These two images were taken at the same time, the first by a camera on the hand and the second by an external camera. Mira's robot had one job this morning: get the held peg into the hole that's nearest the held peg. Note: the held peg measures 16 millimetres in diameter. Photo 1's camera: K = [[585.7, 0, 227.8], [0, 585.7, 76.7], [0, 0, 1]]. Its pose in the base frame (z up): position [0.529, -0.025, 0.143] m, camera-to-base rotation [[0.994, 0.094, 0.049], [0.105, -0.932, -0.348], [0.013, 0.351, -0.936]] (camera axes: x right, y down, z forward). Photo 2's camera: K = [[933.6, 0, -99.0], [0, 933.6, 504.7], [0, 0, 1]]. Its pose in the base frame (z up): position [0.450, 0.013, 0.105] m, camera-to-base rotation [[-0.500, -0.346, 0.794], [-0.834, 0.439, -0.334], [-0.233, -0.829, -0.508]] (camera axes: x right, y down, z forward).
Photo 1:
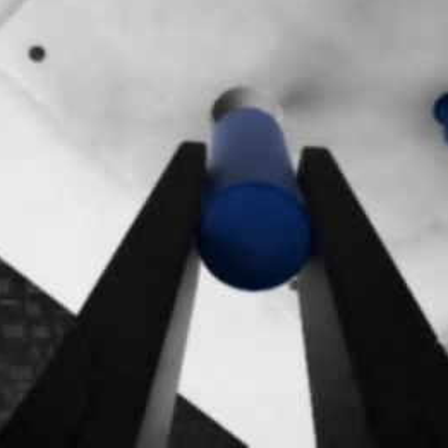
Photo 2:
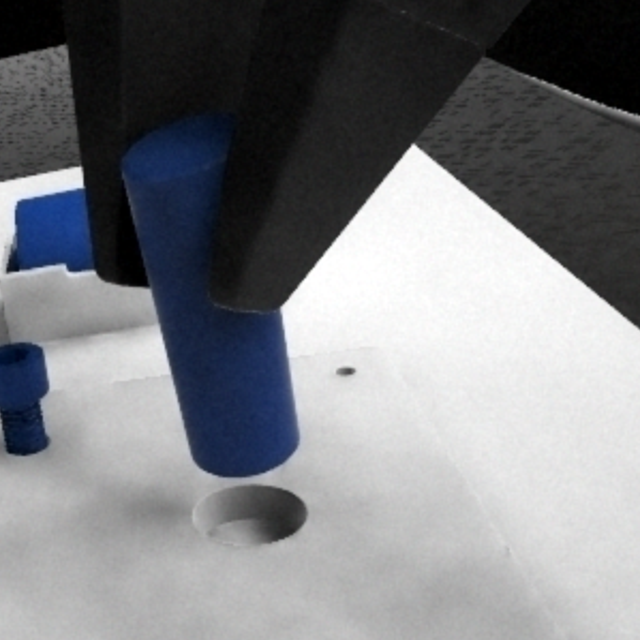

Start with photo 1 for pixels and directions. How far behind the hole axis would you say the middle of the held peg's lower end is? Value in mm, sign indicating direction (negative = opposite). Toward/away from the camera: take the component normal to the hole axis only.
-0.5
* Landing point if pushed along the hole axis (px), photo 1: (245, 117)
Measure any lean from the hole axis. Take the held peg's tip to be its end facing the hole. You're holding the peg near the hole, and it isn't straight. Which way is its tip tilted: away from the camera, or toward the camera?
away
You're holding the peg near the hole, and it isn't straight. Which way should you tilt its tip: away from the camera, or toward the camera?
toward
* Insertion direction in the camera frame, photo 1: [-0.01, -0.35, 0.94]
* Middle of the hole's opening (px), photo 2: (248, 513)
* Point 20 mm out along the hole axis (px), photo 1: (250, 159)
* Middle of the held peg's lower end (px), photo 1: (247, 142)
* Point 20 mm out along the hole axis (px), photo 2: (242, 403)
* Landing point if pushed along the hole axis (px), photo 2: (248, 515)
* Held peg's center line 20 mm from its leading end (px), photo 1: (249, 171)
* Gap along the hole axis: 13.1 mm
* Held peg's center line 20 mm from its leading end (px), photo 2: (223, 338)
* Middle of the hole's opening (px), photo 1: (246, 119)
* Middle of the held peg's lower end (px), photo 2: (244, 444)
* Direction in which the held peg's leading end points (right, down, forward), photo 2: [0.37, 0.71, 0.60]
